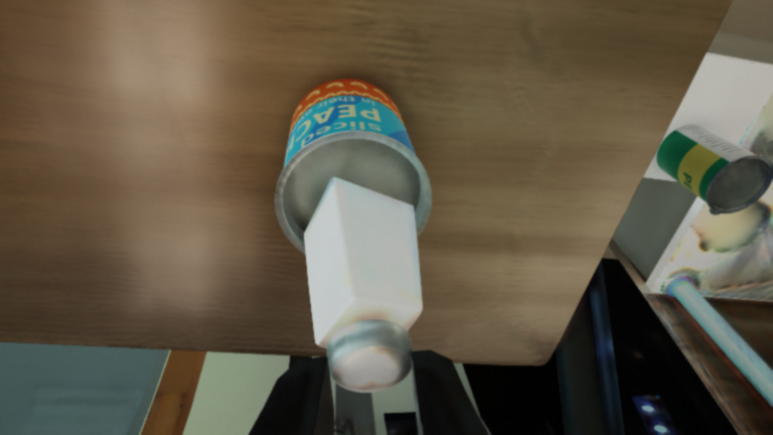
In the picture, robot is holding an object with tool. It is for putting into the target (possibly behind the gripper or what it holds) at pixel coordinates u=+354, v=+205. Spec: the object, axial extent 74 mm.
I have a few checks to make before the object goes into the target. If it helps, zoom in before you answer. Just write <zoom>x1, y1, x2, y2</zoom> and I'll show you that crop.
<zoom>140, 30, 510, 400</zoom>
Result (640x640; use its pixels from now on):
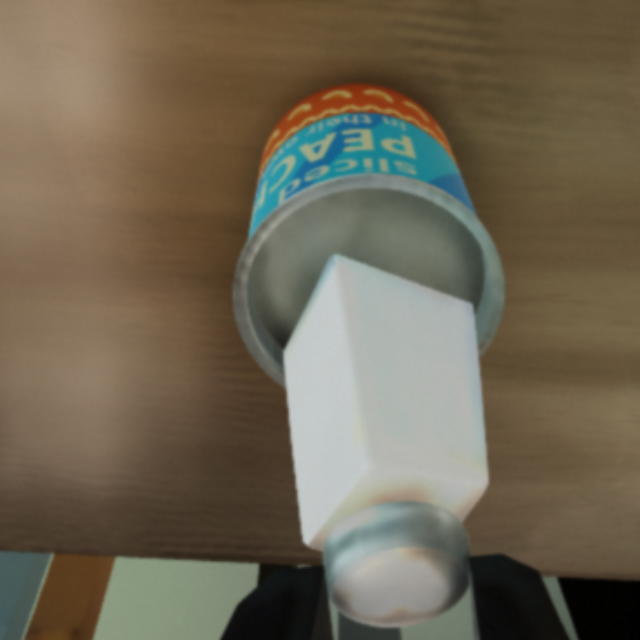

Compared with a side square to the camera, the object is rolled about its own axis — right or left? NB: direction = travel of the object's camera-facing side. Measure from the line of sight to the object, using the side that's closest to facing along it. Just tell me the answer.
Right

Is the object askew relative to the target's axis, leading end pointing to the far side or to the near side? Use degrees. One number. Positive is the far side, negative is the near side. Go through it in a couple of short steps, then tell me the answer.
If it were straight, the object would be seen about 33° from end-on
It's seen about 40° from end-on
Its rear end leans 40 - 33 = 7° to the far side, so its leading end points to the near side
Final answer: -7

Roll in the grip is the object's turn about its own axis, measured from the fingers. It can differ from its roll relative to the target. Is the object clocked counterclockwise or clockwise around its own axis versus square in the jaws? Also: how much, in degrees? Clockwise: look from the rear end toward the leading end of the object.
33° clockwise

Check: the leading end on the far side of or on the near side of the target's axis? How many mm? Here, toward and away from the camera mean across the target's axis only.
3.8 mm to the far side
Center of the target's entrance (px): (371, 303)
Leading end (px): (375, 328)
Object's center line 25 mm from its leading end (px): (383, 400)
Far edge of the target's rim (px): (380, 401)
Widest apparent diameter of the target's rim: 248 px
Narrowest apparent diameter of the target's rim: 212 px
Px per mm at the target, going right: 4.1
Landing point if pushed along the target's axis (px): (374, 316)
